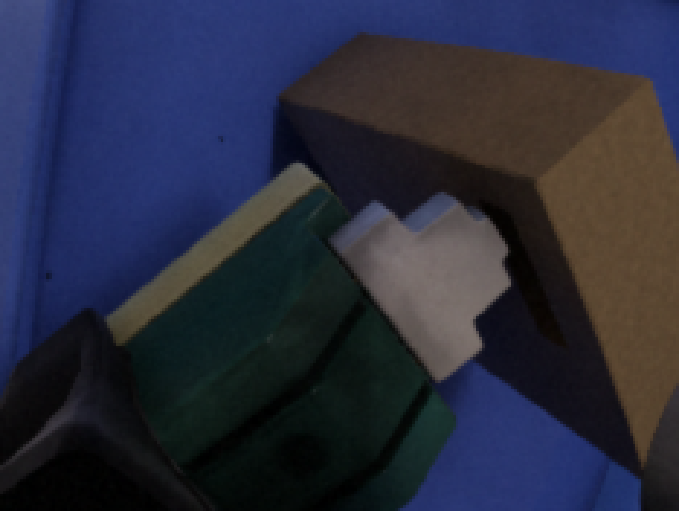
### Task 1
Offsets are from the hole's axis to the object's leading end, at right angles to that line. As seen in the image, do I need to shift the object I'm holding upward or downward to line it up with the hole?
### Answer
downward

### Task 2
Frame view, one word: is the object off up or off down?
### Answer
up

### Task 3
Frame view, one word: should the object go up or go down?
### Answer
down

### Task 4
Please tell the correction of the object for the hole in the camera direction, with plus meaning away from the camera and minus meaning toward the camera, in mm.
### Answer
+10.3 mm

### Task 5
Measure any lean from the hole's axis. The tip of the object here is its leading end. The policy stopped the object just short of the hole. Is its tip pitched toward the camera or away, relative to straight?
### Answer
Its tip is pitched toward the camera.
